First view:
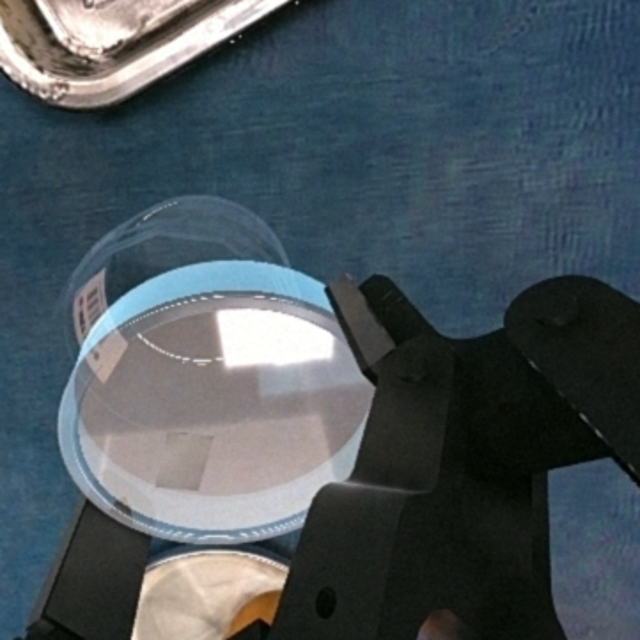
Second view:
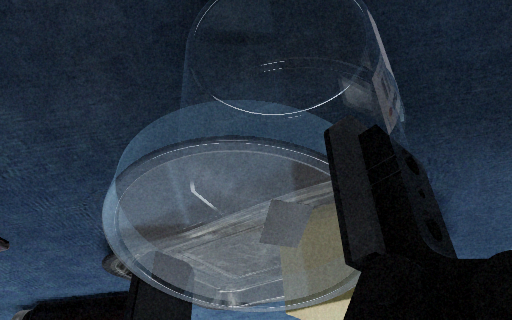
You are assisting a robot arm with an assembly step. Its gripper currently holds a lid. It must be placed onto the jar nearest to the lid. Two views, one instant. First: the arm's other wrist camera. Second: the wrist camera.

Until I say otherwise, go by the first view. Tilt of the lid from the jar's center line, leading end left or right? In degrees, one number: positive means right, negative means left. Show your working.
Leading end at [229, 394]
10 mm back along its center line: [231, 423]
If it were straight, that would be at [228, 417]
The difference has a component of 4.7 px right
At about 3.88 px/mm, that's 4.7 / 3.88 = 1.2 mm
Its back end leans asin(1.2 / 10) = 7° that way, so its leading end points left
Final answer: -7
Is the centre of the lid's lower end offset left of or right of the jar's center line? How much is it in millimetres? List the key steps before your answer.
Leading end at [229, 394], jar at [177, 350]
Gap along the axis ≈ 14.7 mm
Pushed straight on, it lands at [232, 367]
Its miss has a component of 56.5 px right
Scale that way ≈ 3.19 px/mm
Offset = 56.5 / 3.19 = 17.7 mm
Final answer: Right, 17.7 mm
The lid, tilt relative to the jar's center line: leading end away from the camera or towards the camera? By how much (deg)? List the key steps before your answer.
Leading end at [229, 394]
10 mm back along its center line: [231, 423]
If it were straight, that would be at [228, 417]
The difference has a component of 6.0 px away from the camera
At about 3.47 px/mm, that's 6.0 / 3.47 = 1.7 mm
Its back end leans asin(1.7 / 10) = 10° that way, so its leading end points towards the camera
Final answer: Towards, 10 degrees
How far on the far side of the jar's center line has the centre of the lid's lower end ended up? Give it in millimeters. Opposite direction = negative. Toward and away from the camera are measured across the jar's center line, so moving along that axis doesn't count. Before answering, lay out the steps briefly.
The first view: leading end at [229, 394], jar at [177, 350]
The second view: leading end at [247, 207], jar at [294, 175]
Let g be the gap along the axis, d the offset away from the first view's camera, and s the offset to the right in the first view
s ≈ 17.7 mm
In the first view it looks 6.8 mm out along the axis: 0.48 g + 0.87 d - 0.12 s = 6.8
In the second view it looks 8.5 mm out along the axis: 0.84 g - 0.53 d - 0.15 s = 8.5
Solving: g = 14.7 mm, d = 2.2 mm
Final answer: 2.2
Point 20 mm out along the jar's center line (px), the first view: [165, 386]
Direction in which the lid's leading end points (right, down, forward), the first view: [-0.08, -0.39, 0.92]
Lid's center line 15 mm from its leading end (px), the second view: [243, 246]
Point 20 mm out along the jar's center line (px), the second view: [300, 226]
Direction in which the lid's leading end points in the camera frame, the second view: [0.05, -0.68, 0.73]
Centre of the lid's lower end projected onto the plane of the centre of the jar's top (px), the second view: [245, 169]
